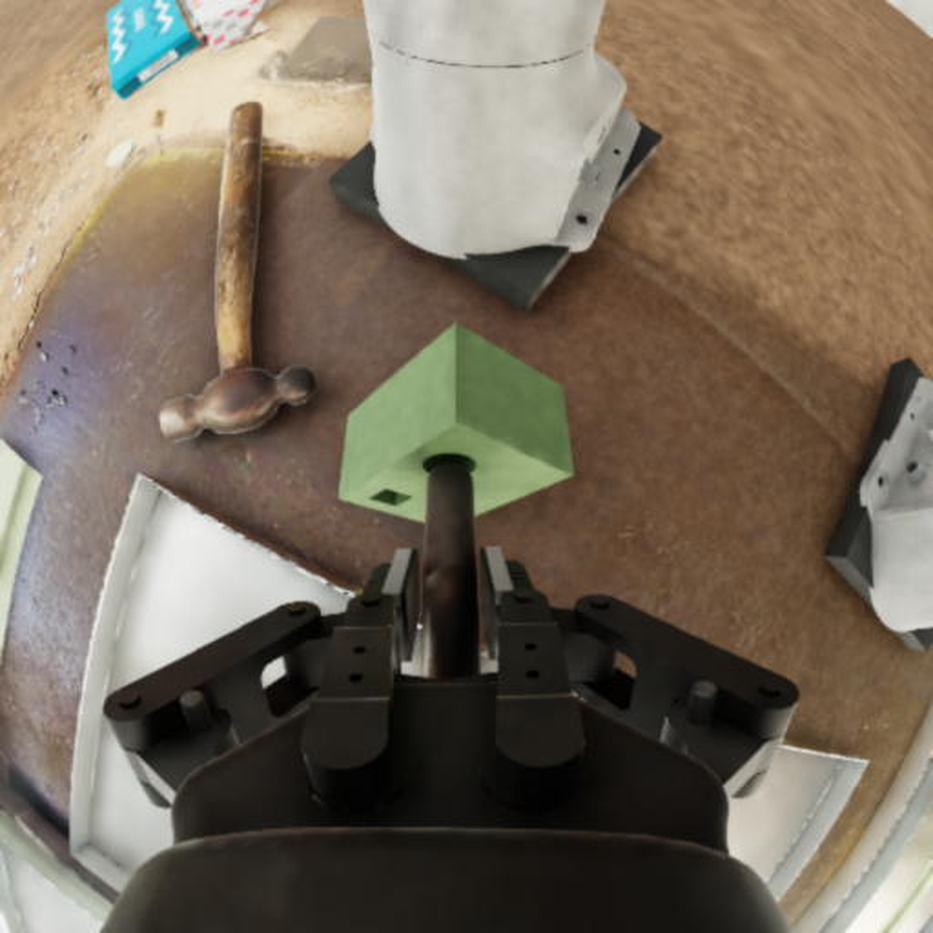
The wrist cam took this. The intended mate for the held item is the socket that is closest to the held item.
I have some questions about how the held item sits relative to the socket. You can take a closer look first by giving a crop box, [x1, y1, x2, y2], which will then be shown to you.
[340, 380, 610, 650]
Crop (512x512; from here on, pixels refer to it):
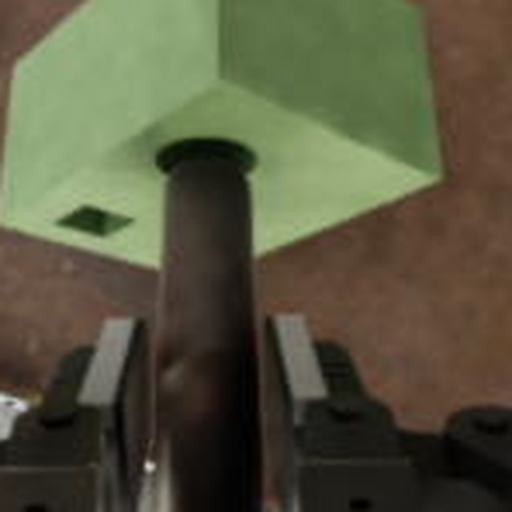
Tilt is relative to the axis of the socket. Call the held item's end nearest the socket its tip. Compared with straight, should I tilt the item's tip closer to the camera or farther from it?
Closer to the camera.
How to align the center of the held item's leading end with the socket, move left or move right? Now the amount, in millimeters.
left, 0.2 mm
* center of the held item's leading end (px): (207, 179)
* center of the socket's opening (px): (206, 161)
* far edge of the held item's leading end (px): (207, 203)
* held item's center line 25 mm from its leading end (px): (207, 285)
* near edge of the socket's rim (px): (206, 136)
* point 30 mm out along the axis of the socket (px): (205, 303)
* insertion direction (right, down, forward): [-0.01, -0.90, 0.44]
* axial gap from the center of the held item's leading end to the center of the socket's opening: 2.5 mm
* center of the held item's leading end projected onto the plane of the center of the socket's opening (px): (207, 168)
